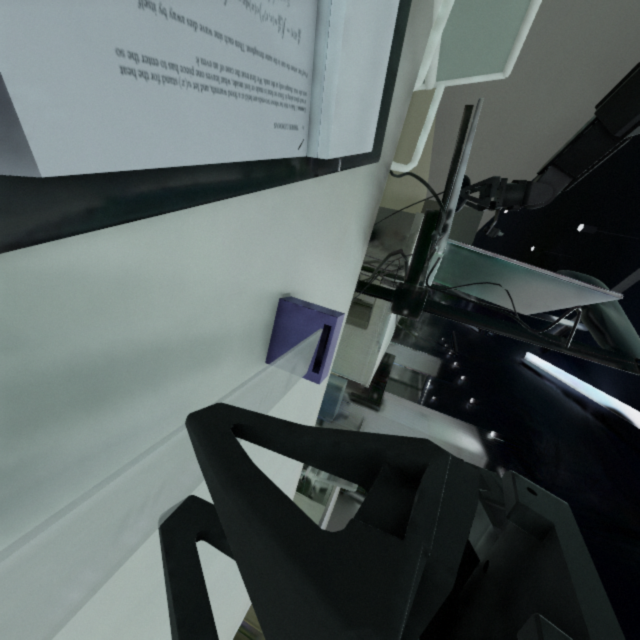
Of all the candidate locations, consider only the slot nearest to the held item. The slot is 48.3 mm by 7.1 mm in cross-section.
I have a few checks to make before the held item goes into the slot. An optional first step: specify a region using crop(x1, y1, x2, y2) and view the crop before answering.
crop(220, 280, 350, 410)
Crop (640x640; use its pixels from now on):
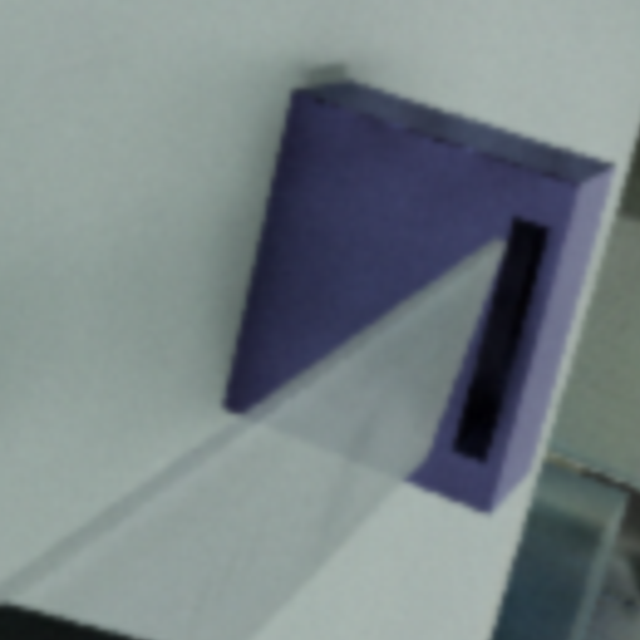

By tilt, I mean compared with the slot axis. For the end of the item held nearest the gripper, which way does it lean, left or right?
right

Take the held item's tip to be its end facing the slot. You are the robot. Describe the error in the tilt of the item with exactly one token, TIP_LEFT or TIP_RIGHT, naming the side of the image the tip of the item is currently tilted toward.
TIP_LEFT

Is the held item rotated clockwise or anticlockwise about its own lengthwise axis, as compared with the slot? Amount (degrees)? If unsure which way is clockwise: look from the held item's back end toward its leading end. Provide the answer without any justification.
Clockwise, 5.6 deg

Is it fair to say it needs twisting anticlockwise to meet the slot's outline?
Yes

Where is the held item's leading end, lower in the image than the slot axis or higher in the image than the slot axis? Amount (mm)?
Higher, 2.7 mm

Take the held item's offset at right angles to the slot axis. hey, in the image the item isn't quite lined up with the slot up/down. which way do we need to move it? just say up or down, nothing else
down

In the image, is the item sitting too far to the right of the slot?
No

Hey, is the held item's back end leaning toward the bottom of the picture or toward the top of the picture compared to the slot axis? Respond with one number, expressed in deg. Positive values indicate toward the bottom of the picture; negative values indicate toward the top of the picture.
1.0
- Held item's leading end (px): x=460, y=349
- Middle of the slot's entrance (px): x=499, y=342
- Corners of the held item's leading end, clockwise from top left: x=496, y=237, x=506, y=242, x=426, y=457, x=416, y=452
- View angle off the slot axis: 23.6 deg
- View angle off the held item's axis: 23.7 deg
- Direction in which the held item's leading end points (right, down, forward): [0.28, -0.17, 0.95]
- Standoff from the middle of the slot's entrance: 17.0 mm
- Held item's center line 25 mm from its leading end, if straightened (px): x=406, y=388
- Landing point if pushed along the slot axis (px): x=491, y=327
